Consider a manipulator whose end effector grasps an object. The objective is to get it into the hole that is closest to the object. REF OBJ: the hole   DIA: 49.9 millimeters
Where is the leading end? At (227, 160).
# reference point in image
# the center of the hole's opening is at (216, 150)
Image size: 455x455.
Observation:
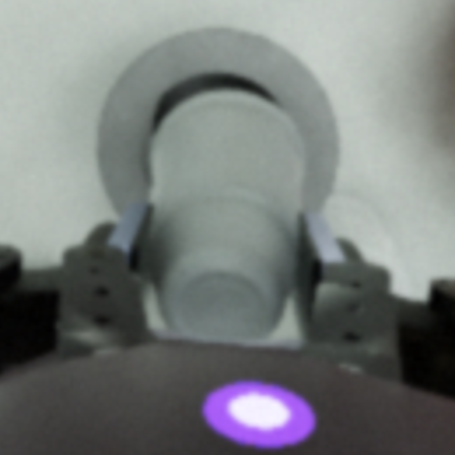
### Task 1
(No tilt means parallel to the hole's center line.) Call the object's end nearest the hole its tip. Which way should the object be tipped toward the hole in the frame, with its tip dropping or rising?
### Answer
dropping
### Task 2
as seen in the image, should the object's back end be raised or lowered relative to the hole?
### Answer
it should be raised.
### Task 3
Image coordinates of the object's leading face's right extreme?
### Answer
(304, 161)
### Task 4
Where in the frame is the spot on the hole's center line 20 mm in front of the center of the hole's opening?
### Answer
(215, 163)
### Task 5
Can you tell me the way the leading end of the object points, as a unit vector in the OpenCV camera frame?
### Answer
[0.06, -0.36, 0.93]
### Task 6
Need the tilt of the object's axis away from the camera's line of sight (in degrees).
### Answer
26
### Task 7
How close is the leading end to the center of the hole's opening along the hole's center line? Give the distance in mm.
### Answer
Can't tell exactly when looking along the axis: probably 0 to 18 mm. A side view would help.
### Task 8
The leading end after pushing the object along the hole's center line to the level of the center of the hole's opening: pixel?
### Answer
(227, 153)
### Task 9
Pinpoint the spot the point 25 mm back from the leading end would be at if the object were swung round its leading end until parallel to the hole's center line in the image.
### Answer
(226, 178)
